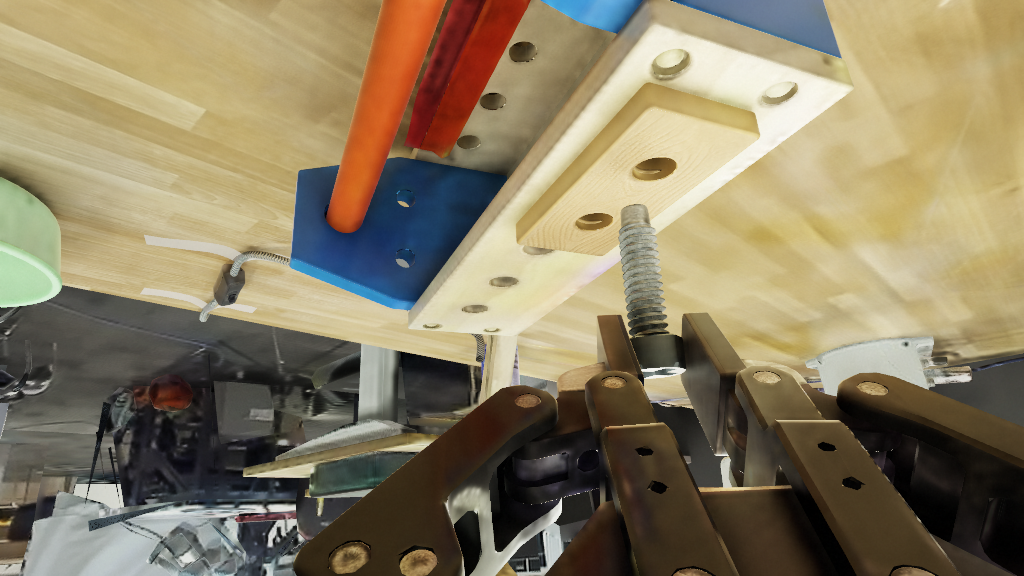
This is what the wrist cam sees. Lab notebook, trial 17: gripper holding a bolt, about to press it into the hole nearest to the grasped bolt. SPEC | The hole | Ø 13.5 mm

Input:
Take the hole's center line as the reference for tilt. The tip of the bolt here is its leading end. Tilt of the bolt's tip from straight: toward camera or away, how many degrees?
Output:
Toward, 3°

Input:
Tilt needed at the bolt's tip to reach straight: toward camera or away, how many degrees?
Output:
Away, 3°

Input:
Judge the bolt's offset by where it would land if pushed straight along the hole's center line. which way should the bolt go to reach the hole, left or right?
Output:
right

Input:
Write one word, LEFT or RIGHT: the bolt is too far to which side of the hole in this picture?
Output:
LEFT
